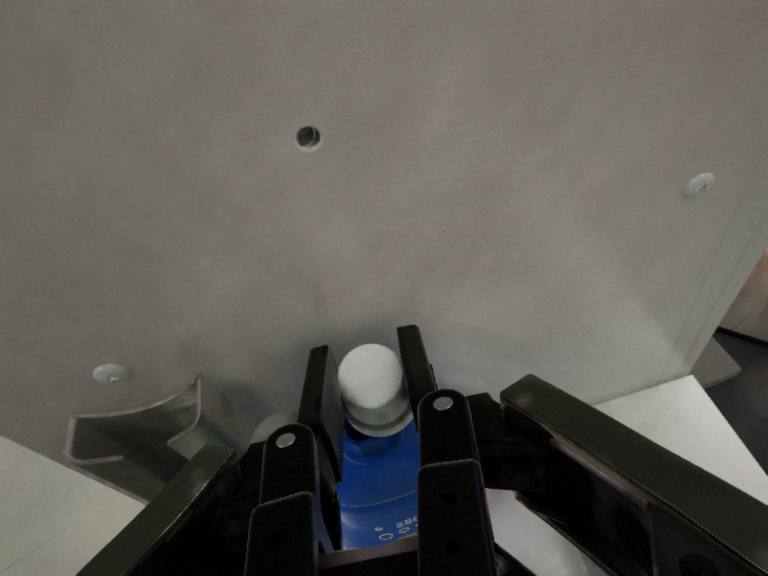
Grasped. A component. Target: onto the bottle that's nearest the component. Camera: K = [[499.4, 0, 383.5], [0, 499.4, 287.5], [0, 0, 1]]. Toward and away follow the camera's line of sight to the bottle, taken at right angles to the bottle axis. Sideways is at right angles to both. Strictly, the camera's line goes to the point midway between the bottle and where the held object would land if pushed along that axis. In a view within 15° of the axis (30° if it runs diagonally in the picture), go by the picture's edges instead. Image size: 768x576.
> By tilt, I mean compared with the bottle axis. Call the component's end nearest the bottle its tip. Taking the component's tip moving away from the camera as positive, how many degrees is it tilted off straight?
9°

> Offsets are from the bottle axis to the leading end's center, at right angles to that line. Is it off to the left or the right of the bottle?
right

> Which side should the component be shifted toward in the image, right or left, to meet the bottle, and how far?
Left, 8 mm
